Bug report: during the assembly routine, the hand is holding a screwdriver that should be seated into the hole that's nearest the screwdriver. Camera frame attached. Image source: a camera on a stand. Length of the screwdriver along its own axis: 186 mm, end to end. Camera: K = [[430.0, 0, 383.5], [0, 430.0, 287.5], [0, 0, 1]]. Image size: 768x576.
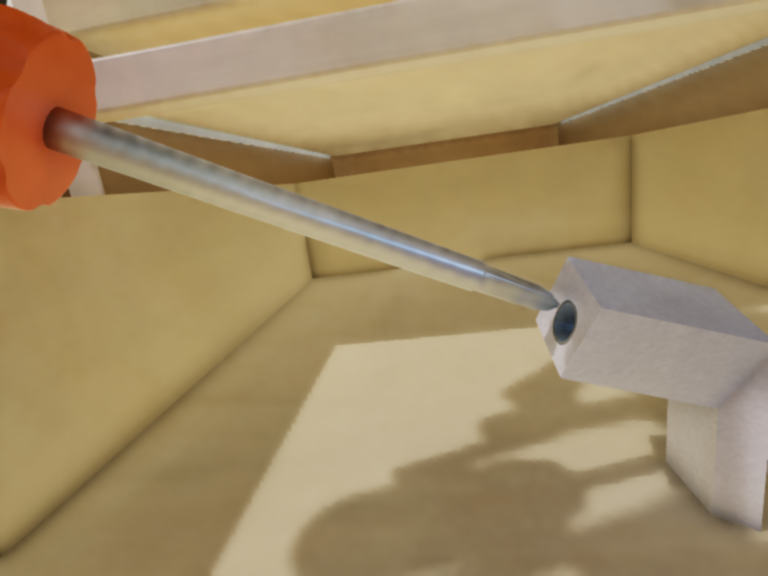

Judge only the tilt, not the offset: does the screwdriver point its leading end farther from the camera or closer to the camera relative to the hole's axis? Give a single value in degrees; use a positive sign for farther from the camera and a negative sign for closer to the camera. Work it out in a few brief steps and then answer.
If it were straight, the screwdriver would be seen about 63° from end-on
It's seen about 52° from end-on
Its back end leans 63 - 52 = 11° closer to the camera, so its leading end points farther from the camera
So: 11

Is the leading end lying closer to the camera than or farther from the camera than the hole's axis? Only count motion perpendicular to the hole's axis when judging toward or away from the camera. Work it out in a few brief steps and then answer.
Leading end at [557, 304], hole at [564, 322]
Gap along the axis ≈ 1.3 mm
Pushed straight in, it lands at [563, 305]
Its miss has a component of 4.5 px farther from the camera
Scale that way ≈ 2.26 px/mm
Offset = 4.5 / 2.26 = 2.0 mm
So: farther

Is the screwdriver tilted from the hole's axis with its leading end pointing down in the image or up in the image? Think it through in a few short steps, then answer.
Leading end at [557, 304]
50 mm back along its center line: [349, 231]
If it were straight, that would be at [338, 259]
The difference has a component of 26.3 px up in the image
At about 4.94 px/mm, that's 26.3 / 4.94 = 5.3 mm
Its back end leans asin(5.3 / 50) = 6° that way, so its leading end points down in the image
So: down

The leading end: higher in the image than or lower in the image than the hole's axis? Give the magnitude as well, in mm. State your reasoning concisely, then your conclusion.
Leading end at [557, 304], hole at [564, 322]
Gap along the axis ≈ 1.3 mm
Pushed straight in, it lands at [563, 305]
Its miss has a component of 15.9 px up in the image
Scale that way ≈ 4.5 px/mm
Offset = 15.9 / 4.5 = 3.5 mm
So: higher, 3.5 mm

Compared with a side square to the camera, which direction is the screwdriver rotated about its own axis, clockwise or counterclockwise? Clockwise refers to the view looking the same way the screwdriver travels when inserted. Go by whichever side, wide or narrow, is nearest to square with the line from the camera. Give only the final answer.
clockwise

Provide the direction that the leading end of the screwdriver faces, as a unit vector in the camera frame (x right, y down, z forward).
[0.91, 0.29, 0.29]

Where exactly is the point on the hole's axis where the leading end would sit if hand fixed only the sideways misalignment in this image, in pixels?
[558, 321]
